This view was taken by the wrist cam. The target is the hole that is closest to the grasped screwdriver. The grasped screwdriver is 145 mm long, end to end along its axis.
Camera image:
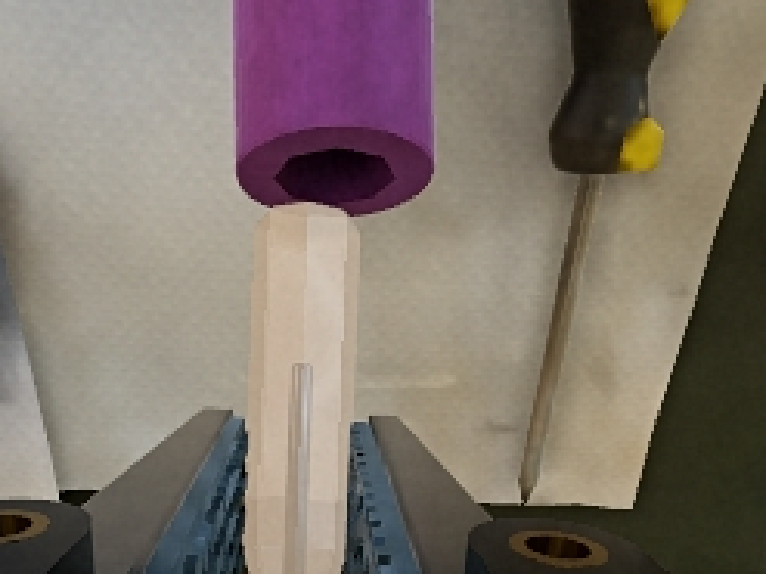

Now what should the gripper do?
Tilt the grasped screwdriver's tail end 3° right, pivoting on its leading end. Move the grasped screwdriver 4.2 mm right and 2.3 mm to the near side. Then guide it straight in.
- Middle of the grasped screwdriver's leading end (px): [308, 220]
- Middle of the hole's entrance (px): [334, 178]
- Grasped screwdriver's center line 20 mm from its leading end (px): [302, 351]
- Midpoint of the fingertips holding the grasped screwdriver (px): [297, 490]
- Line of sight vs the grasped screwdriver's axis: 67°
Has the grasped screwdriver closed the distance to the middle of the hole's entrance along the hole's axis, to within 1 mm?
No
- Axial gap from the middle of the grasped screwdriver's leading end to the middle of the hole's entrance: 5.2 mm
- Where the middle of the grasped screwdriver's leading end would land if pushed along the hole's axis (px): [307, 186]
